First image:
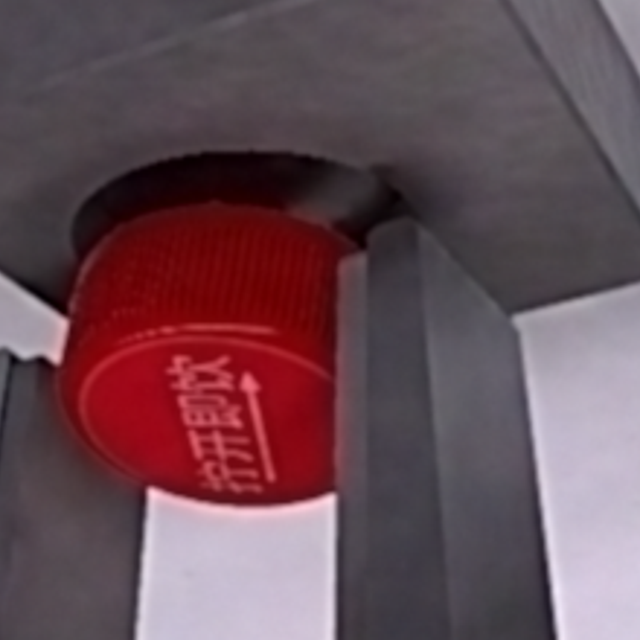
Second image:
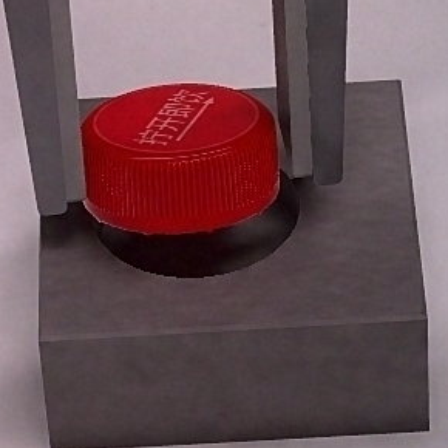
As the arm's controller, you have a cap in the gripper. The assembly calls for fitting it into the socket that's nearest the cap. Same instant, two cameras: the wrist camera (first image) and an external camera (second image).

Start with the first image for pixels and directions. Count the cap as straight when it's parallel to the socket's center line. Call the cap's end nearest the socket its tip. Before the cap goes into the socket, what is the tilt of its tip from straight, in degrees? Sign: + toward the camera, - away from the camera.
-13°
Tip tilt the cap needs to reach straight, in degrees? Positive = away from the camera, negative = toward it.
-13°
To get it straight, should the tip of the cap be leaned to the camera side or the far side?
Lean it 13° to the camera side.
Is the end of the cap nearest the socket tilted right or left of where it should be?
right
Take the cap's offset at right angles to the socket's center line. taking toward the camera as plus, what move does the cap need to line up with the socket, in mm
+3 mm
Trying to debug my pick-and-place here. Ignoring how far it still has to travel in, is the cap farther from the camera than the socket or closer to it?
Farther
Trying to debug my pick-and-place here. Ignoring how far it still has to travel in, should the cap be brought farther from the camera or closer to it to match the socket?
Closer
